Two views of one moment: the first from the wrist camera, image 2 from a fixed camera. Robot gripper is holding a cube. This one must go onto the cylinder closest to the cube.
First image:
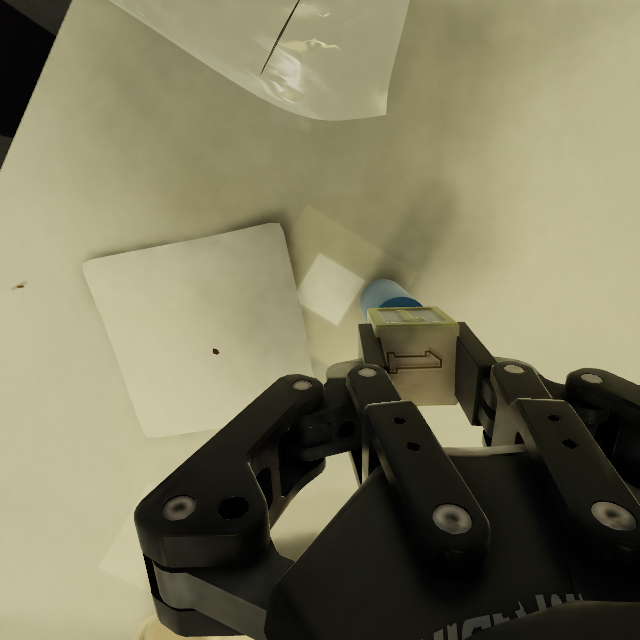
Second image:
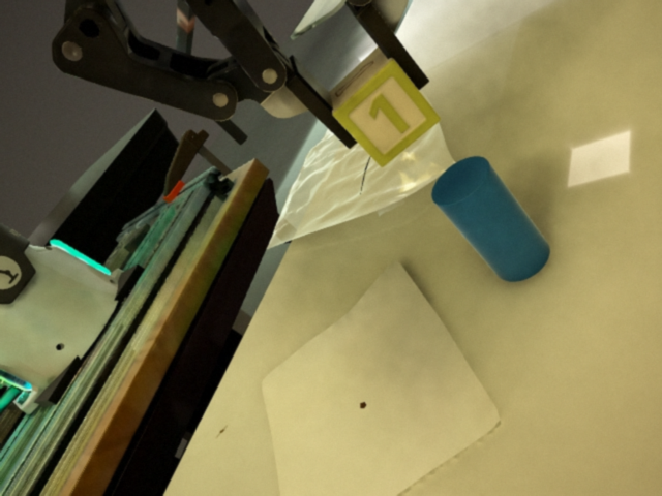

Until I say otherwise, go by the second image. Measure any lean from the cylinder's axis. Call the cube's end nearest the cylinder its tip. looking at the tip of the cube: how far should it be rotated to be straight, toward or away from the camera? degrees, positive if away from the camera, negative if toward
+2°
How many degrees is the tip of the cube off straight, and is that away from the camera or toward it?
2°, toward the camera
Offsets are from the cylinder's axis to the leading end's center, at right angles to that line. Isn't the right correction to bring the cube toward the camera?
Yes
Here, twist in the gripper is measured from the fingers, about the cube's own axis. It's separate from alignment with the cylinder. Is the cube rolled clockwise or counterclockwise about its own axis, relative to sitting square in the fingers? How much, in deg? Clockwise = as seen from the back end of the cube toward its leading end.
counterclockwise, 1 degree
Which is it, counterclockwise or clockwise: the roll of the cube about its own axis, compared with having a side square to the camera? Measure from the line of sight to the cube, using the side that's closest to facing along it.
clockwise
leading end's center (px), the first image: (402, 342)
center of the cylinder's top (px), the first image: (400, 325)
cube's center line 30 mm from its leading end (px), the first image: (417, 364)
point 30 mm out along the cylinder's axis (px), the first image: (413, 343)
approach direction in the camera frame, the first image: [-0.01, -0.24, 0.97]
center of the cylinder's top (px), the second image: (458, 179)
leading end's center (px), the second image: (403, 132)
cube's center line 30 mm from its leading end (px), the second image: (357, 77)
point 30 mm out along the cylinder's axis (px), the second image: (420, 131)
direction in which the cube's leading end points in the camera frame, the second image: [0.67, 0.60, 0.44]
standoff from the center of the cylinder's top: 33.6 mm
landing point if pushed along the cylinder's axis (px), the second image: (447, 185)
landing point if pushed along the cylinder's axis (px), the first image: (389, 322)
